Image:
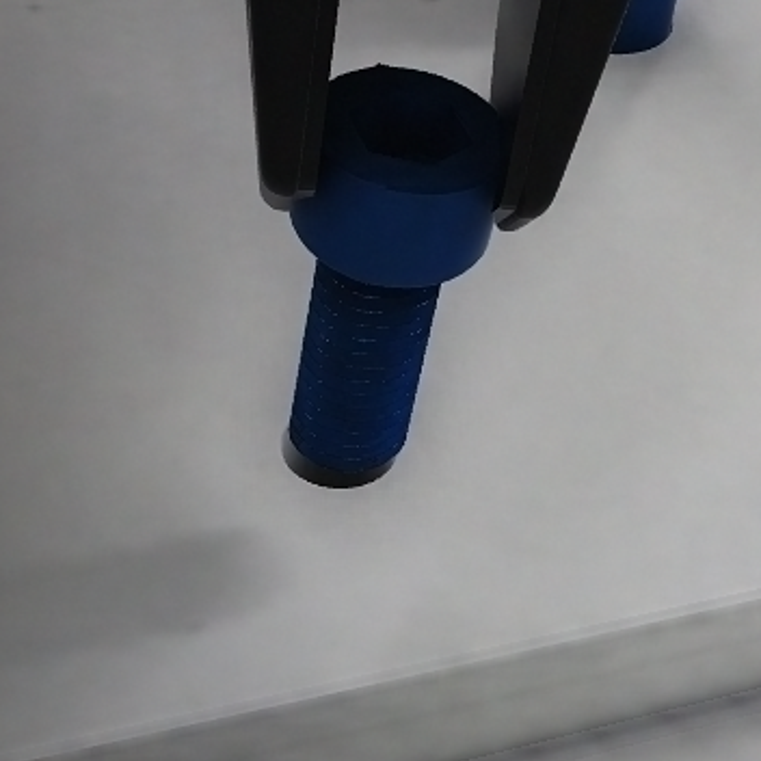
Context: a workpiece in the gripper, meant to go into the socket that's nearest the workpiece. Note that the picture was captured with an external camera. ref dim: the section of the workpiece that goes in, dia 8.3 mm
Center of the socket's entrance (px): x=340, y=444
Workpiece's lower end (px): x=347, y=432
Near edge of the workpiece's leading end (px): x=342, y=476
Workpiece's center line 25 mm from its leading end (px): x=406, y=163
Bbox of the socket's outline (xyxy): [281, 403, 398, 486]
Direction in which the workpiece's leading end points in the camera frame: [-0.30, 0.76, 0.58]
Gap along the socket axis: 12.2 mm
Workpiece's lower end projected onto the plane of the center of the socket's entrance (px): x=334, y=546
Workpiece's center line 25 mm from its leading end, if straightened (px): x=378, y=155
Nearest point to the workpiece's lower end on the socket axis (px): x=352, y=332
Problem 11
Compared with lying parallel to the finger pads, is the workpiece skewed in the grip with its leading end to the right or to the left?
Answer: Left
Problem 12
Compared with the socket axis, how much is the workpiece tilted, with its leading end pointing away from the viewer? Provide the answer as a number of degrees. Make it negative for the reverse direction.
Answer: +1.0
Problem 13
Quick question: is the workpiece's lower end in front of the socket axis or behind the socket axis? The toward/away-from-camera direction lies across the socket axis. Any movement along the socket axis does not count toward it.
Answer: In front
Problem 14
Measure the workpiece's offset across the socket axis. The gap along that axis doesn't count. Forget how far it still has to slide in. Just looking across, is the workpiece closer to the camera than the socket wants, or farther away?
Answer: closer
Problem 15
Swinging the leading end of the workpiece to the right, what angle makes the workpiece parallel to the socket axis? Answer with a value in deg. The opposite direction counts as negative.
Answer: +4.0
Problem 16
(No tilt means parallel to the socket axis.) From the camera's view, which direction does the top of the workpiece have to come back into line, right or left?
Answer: Left
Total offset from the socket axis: 10.4 mm
